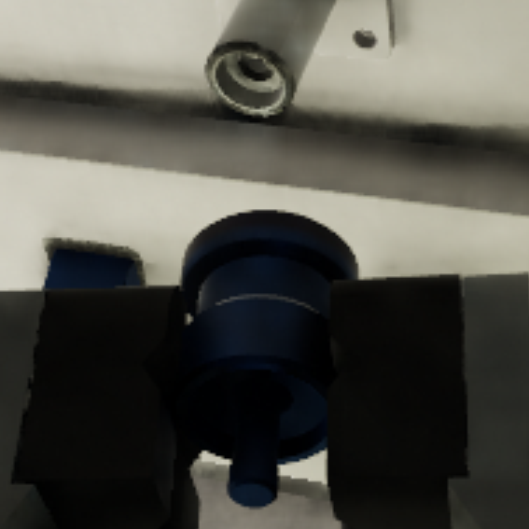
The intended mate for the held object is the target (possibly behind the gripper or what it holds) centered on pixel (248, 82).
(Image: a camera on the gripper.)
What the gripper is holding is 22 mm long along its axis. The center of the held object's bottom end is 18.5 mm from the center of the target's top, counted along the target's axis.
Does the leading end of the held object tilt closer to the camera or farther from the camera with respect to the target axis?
farther
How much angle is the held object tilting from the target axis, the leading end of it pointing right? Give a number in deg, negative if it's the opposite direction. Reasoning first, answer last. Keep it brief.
Leading end at (271, 268)
20 mm back along its center line: (254, 474)
If it were straight, that would be at (189, 465)
The difference has a component of 62.3 px right
At about 13.97 px/mm, that's 62.3 / 13.97 = 4.5 mm
Its tail end leans asin(4.5 / 20) = 13° that way, so its leading end points left
=> -13
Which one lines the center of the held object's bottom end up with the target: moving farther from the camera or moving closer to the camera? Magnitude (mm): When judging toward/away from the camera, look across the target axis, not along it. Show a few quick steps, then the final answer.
Leading end at (271, 268), target at (248, 82)
Gap along the axis ≈ 18.5 mm
Pushed straight on, it lands at (332, 120)
Its miss has a component of 0.4 px farther from the camera
Scale that way ≈ 8.1 px/mm
Offset = 0.4 / 8.1 = 0.0 mm
=> 0.0 mm
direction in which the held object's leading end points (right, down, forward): [0.07, -0.67, 0.74]
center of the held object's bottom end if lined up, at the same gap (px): (178, 226)
